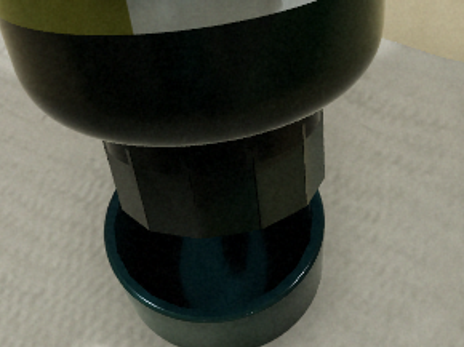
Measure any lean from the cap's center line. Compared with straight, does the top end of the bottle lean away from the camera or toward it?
away
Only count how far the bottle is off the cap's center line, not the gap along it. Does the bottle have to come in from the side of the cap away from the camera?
Yes
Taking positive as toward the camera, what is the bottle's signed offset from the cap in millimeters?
-1 mm
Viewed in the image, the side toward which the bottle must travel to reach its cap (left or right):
Left
